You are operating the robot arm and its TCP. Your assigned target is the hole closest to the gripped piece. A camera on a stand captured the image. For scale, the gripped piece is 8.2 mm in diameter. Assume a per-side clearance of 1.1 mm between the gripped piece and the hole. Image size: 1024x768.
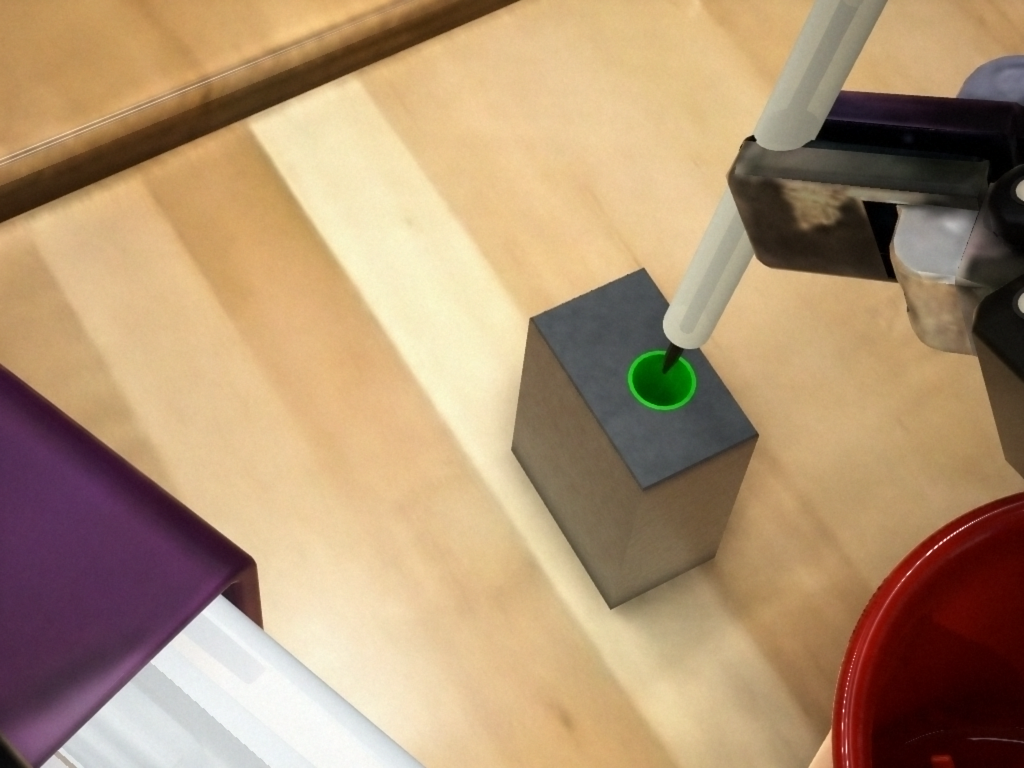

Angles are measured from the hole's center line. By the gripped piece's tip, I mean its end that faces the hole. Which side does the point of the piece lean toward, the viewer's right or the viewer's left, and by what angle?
The viewer's left, 6°

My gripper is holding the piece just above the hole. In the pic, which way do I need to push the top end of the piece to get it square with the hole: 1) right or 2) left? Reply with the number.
2
